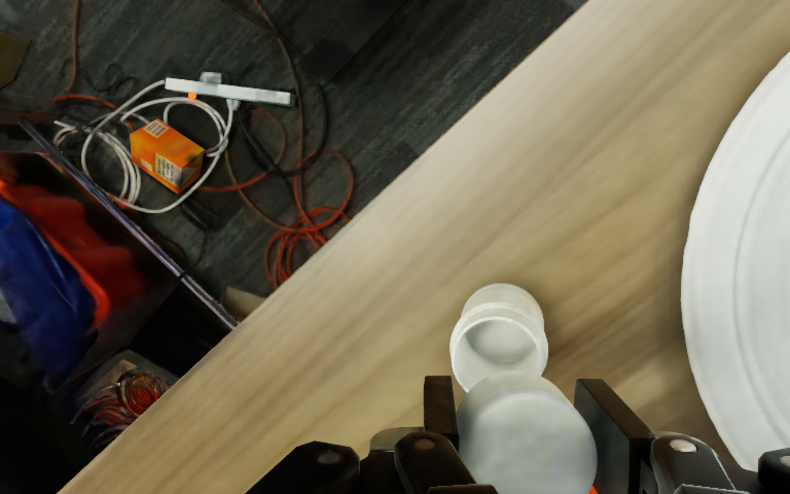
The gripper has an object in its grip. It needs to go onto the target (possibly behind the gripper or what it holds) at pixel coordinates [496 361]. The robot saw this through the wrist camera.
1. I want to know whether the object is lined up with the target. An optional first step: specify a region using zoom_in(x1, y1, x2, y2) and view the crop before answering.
zoom_in(370, 174, 690, 494)
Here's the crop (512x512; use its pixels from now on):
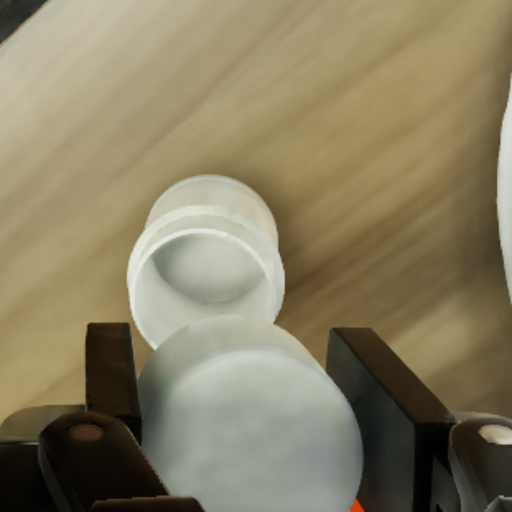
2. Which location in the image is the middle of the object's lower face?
(230, 412)
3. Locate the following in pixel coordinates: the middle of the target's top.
(202, 299)
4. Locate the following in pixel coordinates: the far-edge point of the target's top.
(198, 369)
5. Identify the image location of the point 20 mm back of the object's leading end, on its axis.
(255, 461)
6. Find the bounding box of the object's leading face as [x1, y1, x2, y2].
[131, 314, 328, 508]
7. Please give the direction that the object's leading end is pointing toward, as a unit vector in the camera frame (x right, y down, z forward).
[0.01, -0.05, 1.00]
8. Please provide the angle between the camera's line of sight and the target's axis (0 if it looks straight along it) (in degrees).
18.9°
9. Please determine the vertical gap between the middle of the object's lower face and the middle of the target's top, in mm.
37.4 mm
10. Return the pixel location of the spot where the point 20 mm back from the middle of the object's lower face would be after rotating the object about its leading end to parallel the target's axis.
(229, 472)
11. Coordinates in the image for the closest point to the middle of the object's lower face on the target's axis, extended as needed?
(194, 373)
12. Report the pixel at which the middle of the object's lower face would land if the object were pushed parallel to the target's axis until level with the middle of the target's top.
(231, 331)
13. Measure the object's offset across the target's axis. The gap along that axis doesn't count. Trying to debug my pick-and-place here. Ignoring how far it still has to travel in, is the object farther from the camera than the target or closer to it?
Farther
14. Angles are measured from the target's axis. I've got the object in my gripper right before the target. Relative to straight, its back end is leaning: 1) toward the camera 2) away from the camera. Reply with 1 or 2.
1
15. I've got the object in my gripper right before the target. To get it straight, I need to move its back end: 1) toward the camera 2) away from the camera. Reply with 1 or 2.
2
